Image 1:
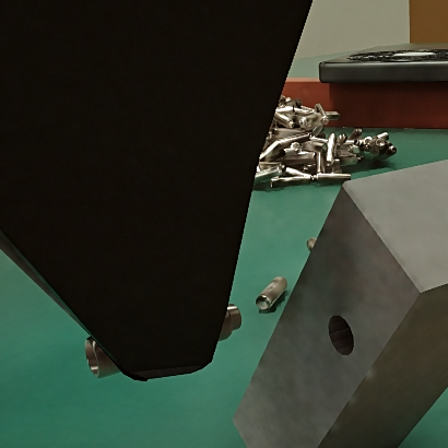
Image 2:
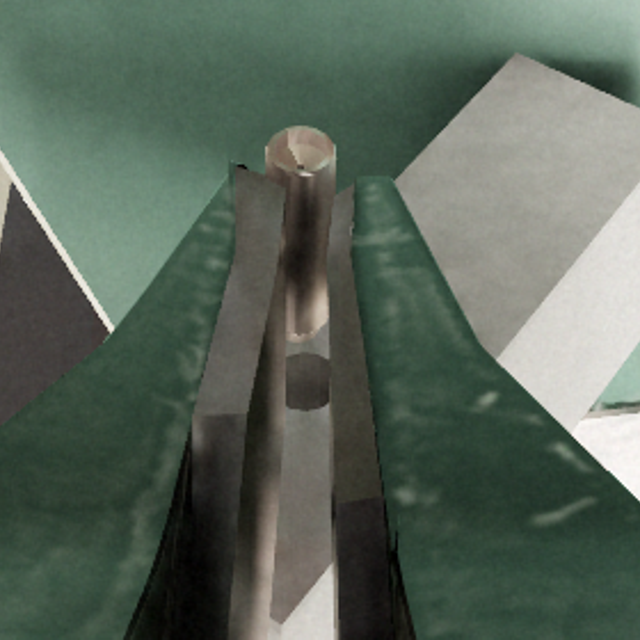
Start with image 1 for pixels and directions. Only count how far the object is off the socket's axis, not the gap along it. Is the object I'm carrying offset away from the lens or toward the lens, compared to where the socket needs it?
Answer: It's offset toward the lens.

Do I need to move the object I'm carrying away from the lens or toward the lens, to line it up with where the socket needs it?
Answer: I need to move it away from the lens.

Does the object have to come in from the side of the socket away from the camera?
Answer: No

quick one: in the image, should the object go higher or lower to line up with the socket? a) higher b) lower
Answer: b

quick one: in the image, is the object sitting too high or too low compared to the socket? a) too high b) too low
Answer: a

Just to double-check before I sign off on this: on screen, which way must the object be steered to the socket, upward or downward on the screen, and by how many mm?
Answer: Downward, 7.8 mm
